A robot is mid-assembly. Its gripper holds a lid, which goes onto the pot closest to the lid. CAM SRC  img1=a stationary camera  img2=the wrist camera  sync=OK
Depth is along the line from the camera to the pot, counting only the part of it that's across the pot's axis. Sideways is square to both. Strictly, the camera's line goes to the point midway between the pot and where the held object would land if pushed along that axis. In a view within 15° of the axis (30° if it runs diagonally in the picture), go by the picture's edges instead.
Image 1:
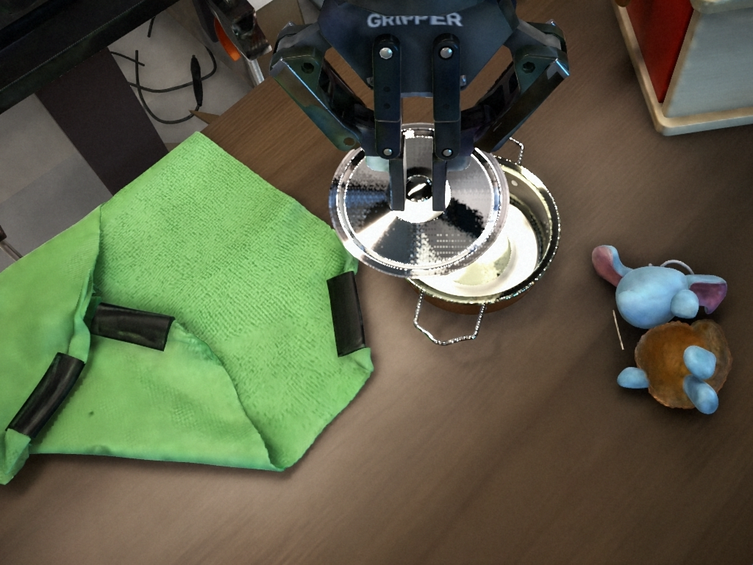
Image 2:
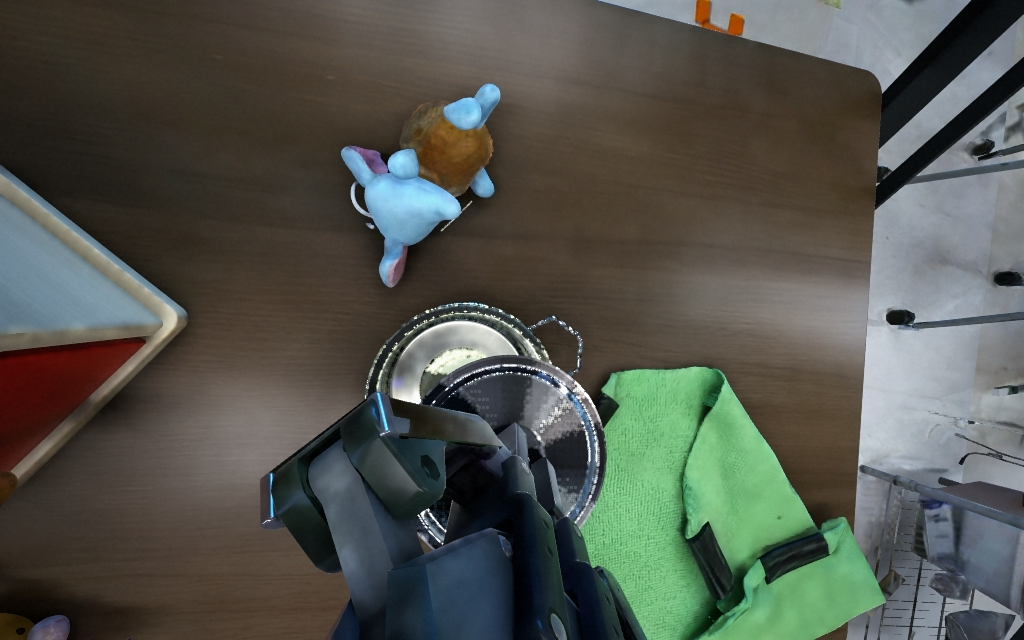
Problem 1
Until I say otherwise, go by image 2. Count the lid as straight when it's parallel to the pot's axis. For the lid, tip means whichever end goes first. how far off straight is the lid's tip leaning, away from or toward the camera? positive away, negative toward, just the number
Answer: +3°
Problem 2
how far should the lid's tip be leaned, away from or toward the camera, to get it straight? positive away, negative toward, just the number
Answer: -3°
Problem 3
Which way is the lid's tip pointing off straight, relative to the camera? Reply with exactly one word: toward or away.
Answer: away
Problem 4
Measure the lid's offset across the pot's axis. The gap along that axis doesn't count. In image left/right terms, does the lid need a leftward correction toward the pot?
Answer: Yes
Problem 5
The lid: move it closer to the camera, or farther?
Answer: Closer
